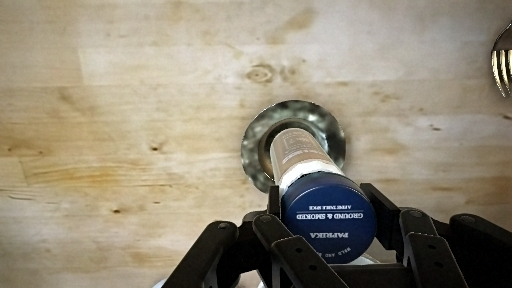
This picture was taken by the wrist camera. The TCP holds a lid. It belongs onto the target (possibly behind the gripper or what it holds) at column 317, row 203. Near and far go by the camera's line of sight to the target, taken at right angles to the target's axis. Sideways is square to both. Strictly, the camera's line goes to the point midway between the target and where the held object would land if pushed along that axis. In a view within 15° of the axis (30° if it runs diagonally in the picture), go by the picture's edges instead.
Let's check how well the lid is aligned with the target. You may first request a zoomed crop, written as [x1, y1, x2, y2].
[250, 120, 390, 260]
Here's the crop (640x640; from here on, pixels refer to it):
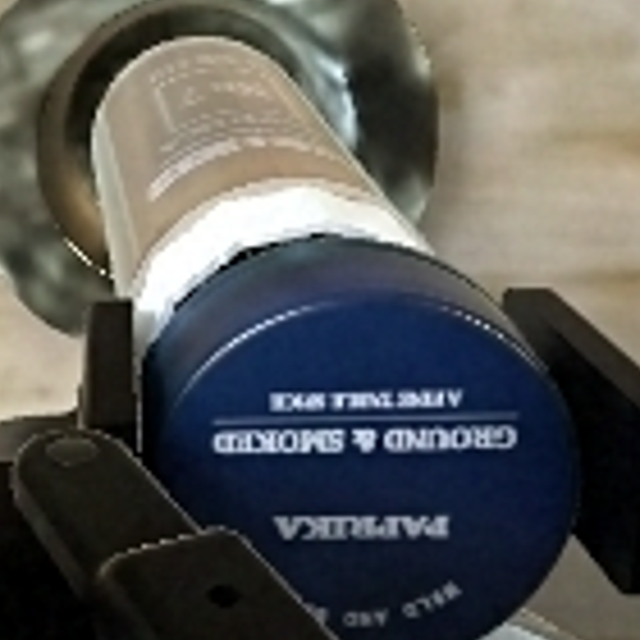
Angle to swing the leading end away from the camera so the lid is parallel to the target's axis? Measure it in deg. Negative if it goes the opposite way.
-3
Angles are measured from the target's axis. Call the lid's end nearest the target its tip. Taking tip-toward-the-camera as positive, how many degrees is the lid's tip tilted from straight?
-3 degrees
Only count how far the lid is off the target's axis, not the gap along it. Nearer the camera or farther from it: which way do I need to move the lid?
Nearer the camera.
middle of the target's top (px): [309, 381]
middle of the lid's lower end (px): [332, 425]
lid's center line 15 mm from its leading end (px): [359, 491]
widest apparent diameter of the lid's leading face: 408 px
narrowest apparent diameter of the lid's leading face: 359 px
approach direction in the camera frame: [-0.02, -0.29, 0.96]
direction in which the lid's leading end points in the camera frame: [0.04, -0.26, 0.97]
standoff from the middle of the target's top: 6 mm
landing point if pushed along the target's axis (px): [321, 401]
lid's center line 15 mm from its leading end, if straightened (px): [366, 494]
